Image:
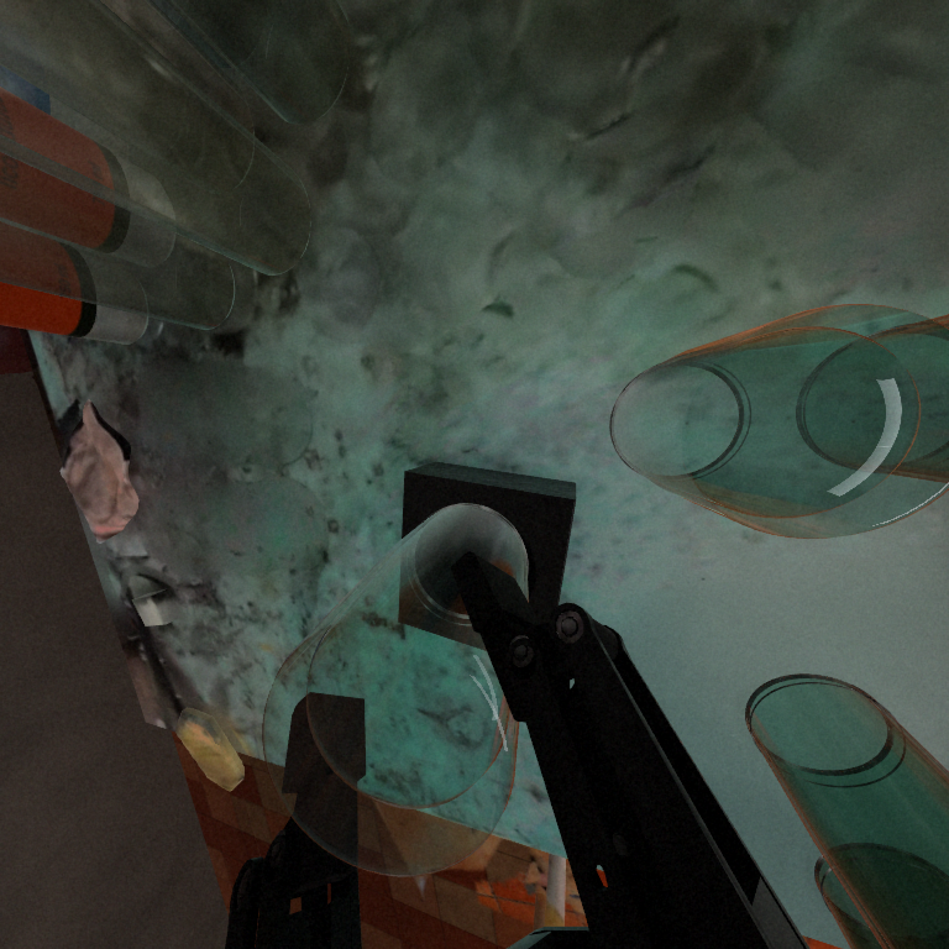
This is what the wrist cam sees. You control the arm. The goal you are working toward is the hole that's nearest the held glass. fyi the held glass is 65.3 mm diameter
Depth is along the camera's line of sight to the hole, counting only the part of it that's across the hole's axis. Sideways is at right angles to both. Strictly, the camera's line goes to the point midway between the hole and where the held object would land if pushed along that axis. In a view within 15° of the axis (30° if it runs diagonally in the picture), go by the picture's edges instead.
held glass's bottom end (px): (467, 561)
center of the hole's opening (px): (476, 566)
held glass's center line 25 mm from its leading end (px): (459, 579)
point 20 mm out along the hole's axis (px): (464, 584)
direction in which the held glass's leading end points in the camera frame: [0.13, -0.05, 0.99]
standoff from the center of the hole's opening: 7.5 mm
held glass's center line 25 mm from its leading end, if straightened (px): (450, 584)
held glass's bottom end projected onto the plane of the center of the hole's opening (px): (472, 555)

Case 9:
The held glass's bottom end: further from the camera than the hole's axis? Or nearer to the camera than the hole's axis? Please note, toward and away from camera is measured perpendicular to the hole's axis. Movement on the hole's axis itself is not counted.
nearer

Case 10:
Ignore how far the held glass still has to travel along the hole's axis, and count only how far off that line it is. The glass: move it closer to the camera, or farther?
Farther

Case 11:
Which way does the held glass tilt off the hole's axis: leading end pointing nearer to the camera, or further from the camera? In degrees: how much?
12 degrees further

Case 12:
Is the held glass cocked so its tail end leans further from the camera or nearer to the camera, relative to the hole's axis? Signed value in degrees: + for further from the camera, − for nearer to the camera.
-12

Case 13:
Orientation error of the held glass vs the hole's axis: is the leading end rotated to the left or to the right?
left

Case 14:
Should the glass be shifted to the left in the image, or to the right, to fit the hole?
It should be shifted to the right.

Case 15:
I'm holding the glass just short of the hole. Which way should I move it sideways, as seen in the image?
Right.
